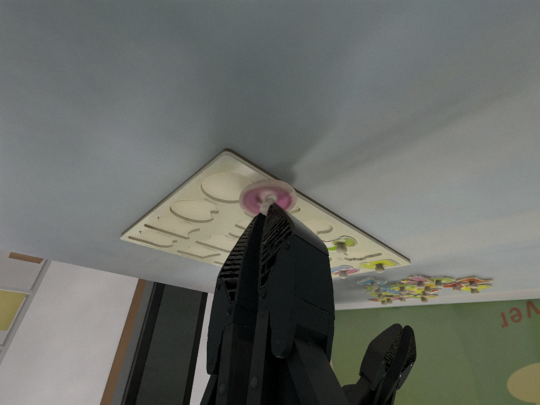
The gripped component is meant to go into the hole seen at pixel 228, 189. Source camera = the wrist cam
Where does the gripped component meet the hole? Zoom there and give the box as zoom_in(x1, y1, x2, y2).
zoom_in(150, 100, 360, 310)
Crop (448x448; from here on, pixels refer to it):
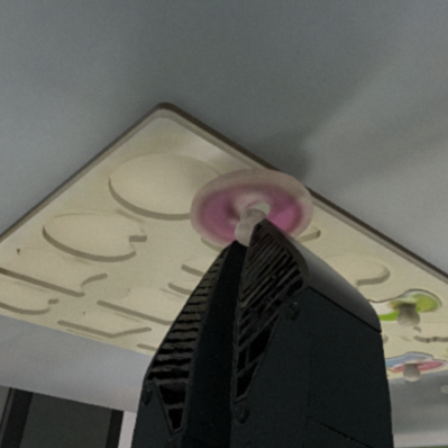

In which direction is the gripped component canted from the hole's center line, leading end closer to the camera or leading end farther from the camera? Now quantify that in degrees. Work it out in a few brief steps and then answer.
If it were straight, the gripped component would be seen about 59° from end-on
It's seen about 52° from end-on
Its rear end leans 59 - 52 = 7° closer to the camera, so its leading end points farther from the camera
Answer: Farther, 7 degrees

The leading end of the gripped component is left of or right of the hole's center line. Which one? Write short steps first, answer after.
Leading end at [249, 209], hole at [168, 190]
Gap along the axis ≈ 7.8 mm
Pushed straight in, it lands at [251, 190]
Its miss has a component of 82.3 px right
Scale that way ≈ 2.83 px/mm
Offset = 82.3 / 2.83 = 29.1 mm
Answer: Right

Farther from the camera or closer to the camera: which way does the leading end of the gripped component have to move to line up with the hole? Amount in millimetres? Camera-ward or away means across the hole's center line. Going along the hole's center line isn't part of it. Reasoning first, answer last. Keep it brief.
Leading end at [249, 209], hole at [168, 190]
Gap along the axis ≈ 7.8 mm
Pushed straight in, it lands at [251, 190]
Its miss has a component of 9.4 px closer to the camera
Scale that way ≈ 1.53 px/mm
Offset = 9.4 / 1.53 = 6.1 mm
Answer: Farther, 6.1 mm

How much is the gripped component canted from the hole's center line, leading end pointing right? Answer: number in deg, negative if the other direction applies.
1
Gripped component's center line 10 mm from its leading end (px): [247, 233]
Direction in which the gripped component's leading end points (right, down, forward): [0.06, -0.80, 0.60]
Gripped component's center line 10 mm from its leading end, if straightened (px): [248, 234]
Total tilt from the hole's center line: 7 degrees
